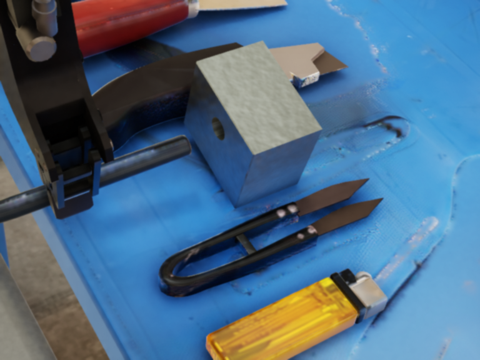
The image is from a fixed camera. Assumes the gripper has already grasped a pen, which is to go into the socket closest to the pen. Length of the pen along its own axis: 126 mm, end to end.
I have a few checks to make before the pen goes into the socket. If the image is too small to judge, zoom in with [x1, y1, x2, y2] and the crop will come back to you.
[80, 70, 240, 230]
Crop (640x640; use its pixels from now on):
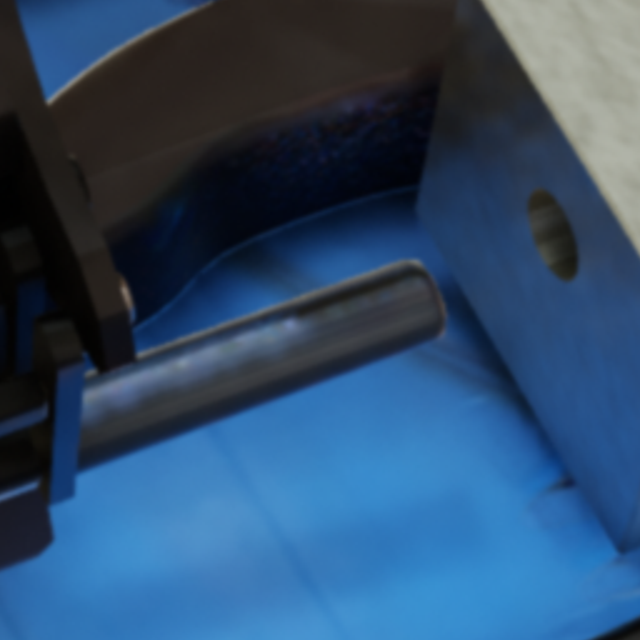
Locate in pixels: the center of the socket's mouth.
(552, 235)
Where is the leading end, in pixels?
(434, 296)
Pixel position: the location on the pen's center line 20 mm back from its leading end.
(279, 352)
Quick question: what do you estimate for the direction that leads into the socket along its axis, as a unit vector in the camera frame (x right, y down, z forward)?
[0.86, -0.33, 0.38]
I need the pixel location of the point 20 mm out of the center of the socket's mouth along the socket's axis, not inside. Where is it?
(404, 288)
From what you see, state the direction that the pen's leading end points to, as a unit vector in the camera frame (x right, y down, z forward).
[0.90, -0.34, 0.26]
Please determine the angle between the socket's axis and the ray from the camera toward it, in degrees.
68 degrees
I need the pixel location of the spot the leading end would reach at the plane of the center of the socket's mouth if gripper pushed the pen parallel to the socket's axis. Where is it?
(536, 260)
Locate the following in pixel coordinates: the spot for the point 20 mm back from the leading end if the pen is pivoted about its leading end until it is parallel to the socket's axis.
(284, 350)
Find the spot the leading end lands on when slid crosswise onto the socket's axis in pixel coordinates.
(449, 272)
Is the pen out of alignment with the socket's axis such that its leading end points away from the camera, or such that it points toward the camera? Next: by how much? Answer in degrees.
toward, 7 degrees
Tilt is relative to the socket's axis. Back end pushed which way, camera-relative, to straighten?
Toward the camera.
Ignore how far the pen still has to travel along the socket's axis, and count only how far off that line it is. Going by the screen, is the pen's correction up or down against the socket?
The correction is up on the screen.
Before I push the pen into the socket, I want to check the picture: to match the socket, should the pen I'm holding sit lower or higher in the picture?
higher
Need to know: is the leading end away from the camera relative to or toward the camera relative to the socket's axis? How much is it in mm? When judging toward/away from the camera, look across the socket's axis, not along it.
away, 7.5 mm
